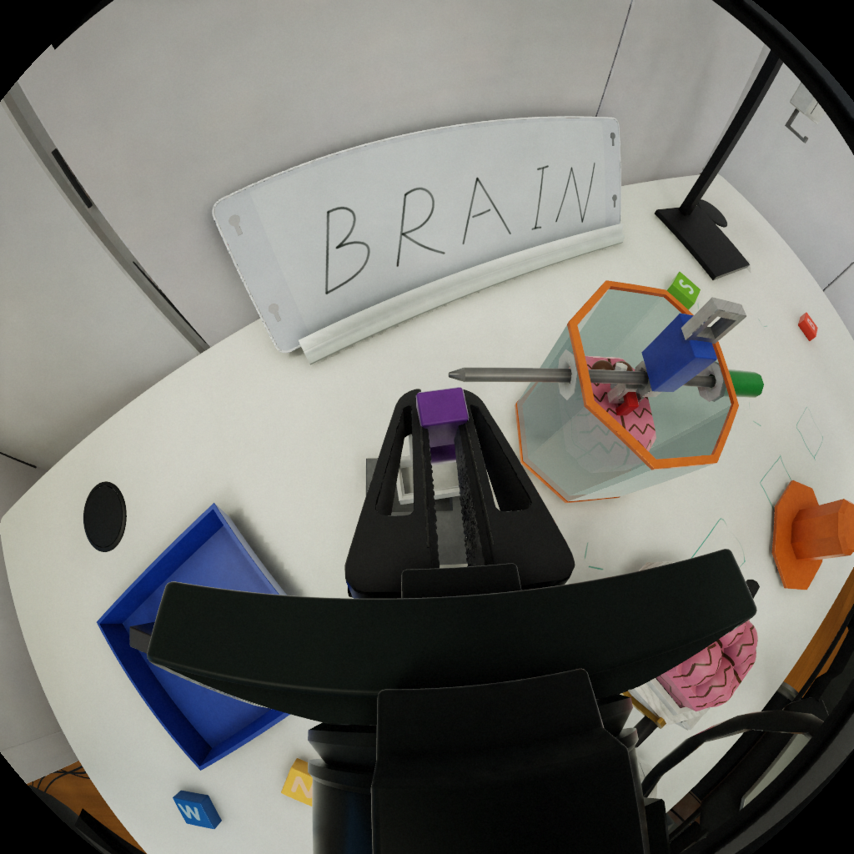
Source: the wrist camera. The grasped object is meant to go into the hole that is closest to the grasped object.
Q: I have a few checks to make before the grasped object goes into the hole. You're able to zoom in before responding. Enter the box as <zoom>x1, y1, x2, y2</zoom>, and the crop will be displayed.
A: <zoom>350, 390, 530, 570</zoom>
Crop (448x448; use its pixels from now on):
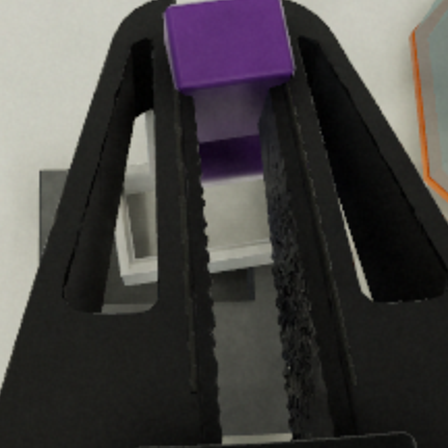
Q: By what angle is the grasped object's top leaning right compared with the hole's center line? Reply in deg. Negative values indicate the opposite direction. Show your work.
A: Leading end at x=201, y=223
50 mm back along its center line: x=210, y=165
If it were straight, that would be at x=212, y=170
The difference has a component of 2.1 px left
At about 5.81 px/mm, that's 2.1 / 5.81 = 0.4 mm
Its top leans asin(0.4 / 50) = 0° that way
Answer: 0
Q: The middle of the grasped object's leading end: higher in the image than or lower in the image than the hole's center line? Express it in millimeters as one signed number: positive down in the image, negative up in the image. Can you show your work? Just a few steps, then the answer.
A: Leading end at x=201, y=223, hole at x=165, y=247
Gap along the axis ≈ 7.0 mm
Pushed straight in, it lands at x=200, y=228
Its miss has a component of 18.9 px up in the image
Scale that way ≈ 4.27 px/mm
Offset = 18.9 / 4.27 = 4.4 mm
Answer: -4.4
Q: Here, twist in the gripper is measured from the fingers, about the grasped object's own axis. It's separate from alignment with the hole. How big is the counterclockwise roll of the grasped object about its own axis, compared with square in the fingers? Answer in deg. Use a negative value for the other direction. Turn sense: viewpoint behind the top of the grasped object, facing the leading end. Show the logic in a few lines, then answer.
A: Across its leading end, its midline runs from x=117, y=235 to x=284, y=210
Square in the fingers, that would run from x=116, y=225 to x=285, y=220
So it's rolled about 7° counterclockwise
Answer: 7
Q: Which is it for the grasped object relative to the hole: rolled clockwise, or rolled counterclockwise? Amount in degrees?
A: Counterclockwise, 7°
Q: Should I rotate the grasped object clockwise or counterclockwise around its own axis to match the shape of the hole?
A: Clockwise
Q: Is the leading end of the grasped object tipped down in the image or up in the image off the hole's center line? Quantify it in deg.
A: Down, 1°
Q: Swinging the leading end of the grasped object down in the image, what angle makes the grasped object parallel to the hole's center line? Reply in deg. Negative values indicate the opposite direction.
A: -1
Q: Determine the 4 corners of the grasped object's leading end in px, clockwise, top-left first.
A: x=110, y=186, x=275, y=161, x=293, y=259, x=124, y=286
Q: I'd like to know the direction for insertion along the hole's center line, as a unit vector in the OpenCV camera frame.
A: [-0.03, 0.32, 0.95]
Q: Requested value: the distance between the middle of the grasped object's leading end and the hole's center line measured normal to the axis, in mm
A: 9.1 mm
